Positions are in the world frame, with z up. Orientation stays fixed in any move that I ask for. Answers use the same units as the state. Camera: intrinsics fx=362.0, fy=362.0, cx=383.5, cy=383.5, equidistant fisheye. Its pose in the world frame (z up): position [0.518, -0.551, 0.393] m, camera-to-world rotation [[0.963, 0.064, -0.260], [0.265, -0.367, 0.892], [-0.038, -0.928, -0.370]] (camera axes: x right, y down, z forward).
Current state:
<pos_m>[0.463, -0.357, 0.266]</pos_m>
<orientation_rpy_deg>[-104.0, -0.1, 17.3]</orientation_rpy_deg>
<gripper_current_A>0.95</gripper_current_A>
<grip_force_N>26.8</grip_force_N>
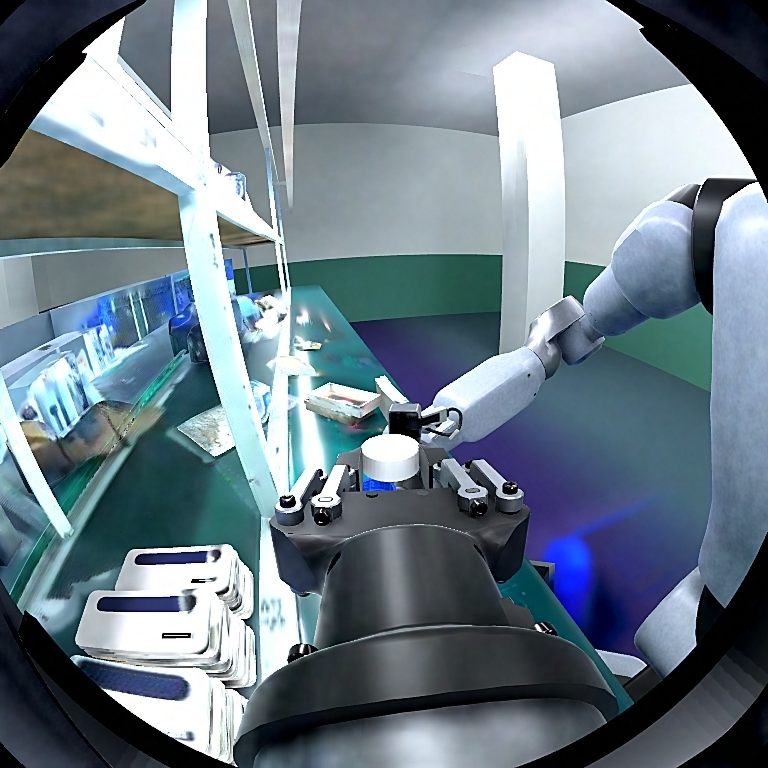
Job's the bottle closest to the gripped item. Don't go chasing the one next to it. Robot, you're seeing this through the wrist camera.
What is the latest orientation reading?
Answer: [-104.0, -0.1, 17.3]
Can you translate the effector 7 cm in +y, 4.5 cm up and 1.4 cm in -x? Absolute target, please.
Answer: [0.449, -0.287, 0.311]
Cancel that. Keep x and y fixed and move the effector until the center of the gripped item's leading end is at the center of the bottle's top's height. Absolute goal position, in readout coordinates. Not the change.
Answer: [0.463, -0.357, 0.242]
